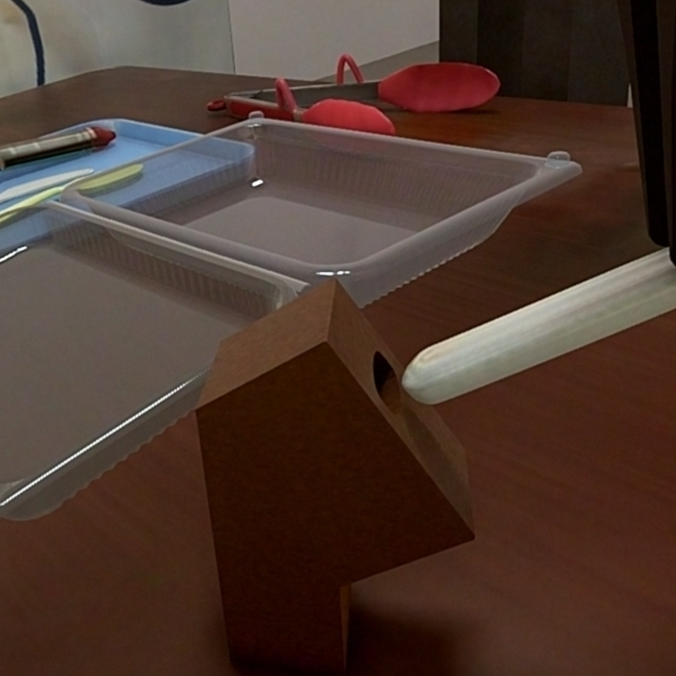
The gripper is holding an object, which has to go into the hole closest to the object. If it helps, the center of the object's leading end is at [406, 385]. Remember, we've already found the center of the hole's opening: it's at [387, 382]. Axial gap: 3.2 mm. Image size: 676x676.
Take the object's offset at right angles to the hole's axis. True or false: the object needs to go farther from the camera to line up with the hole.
False
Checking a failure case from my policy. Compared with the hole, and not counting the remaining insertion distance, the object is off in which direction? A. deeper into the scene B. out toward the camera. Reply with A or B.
A
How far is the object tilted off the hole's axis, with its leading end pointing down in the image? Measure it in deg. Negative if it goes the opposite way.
-3
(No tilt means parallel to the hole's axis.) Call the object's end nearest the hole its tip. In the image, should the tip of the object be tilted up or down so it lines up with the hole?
down
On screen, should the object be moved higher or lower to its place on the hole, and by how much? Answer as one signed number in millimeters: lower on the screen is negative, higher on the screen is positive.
+2.4 mm
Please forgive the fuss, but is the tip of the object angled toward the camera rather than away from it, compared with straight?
No
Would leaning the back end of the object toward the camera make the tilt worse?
Yes
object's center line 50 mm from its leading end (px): [634, 291]
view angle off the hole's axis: 74 degrees
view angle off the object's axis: 69 degrees
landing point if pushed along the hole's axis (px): [393, 391]
